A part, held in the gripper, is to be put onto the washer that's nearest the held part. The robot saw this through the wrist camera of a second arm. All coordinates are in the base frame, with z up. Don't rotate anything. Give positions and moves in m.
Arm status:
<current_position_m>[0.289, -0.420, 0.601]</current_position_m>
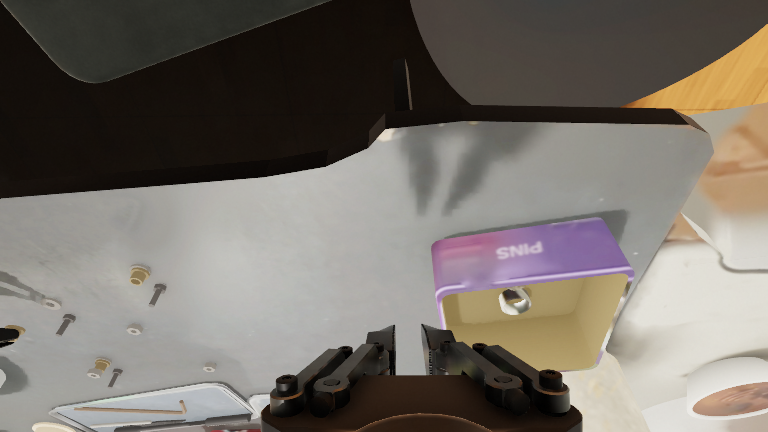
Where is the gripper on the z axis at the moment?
0.601
